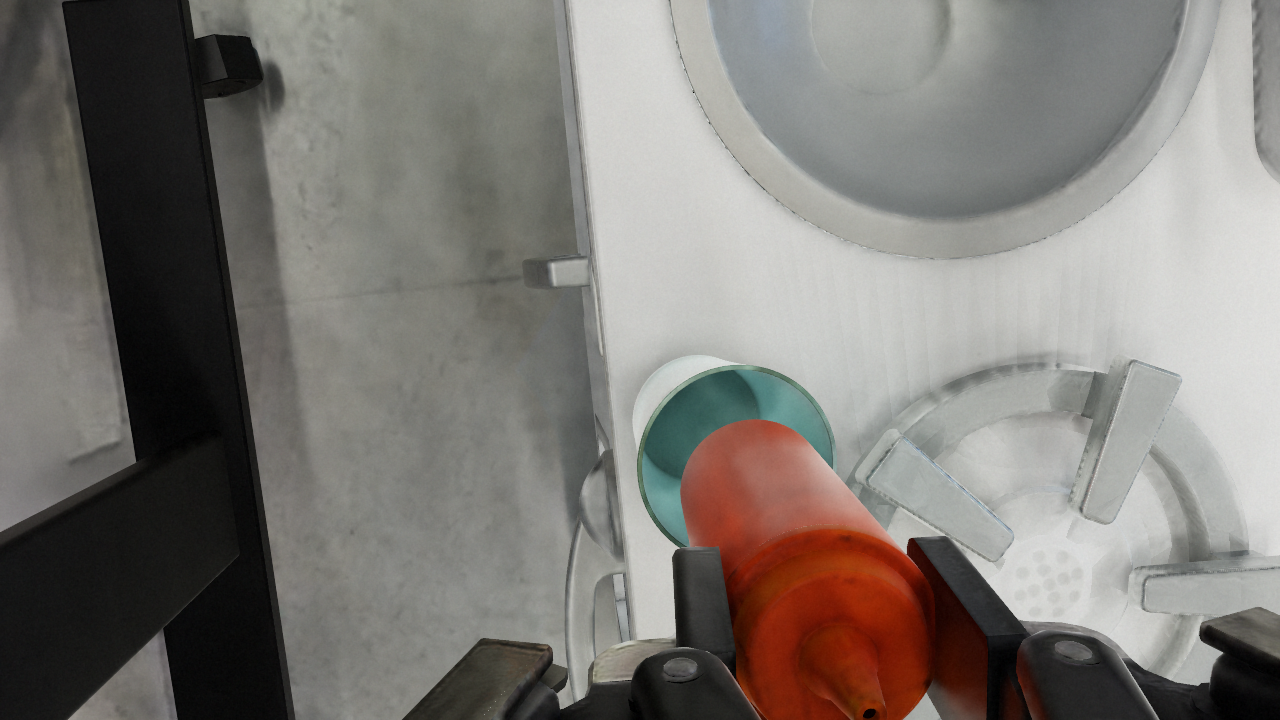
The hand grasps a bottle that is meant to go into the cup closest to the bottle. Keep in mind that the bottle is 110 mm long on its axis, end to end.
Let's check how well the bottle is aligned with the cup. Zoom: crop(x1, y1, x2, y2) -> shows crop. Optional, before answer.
crop(490, 260, 940, 710)
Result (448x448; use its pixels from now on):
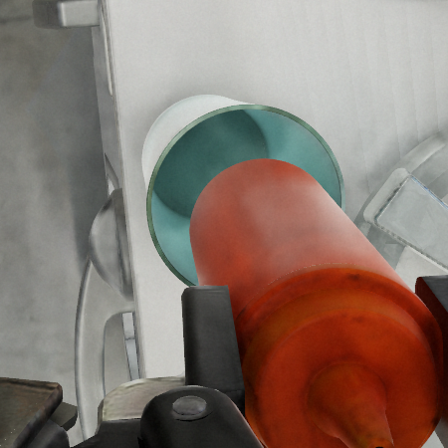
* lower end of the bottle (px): (261, 229)
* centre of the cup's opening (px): (247, 204)
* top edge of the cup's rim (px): (248, 109)
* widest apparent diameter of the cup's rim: 192 px
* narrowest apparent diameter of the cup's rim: 185 px
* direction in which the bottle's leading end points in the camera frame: [-0.03, -0.15, 0.99]
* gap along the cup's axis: 1 mm
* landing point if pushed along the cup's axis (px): (260, 227)
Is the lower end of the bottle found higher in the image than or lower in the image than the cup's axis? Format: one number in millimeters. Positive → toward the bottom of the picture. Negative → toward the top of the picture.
6
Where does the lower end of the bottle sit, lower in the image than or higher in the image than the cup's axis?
lower
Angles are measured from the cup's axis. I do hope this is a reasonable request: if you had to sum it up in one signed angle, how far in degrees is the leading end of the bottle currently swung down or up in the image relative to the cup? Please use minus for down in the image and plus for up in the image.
+2°
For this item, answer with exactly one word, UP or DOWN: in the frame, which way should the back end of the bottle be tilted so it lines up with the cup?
UP
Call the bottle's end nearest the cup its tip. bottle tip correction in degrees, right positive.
-3
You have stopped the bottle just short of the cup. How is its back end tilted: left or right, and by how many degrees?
Left, 3°
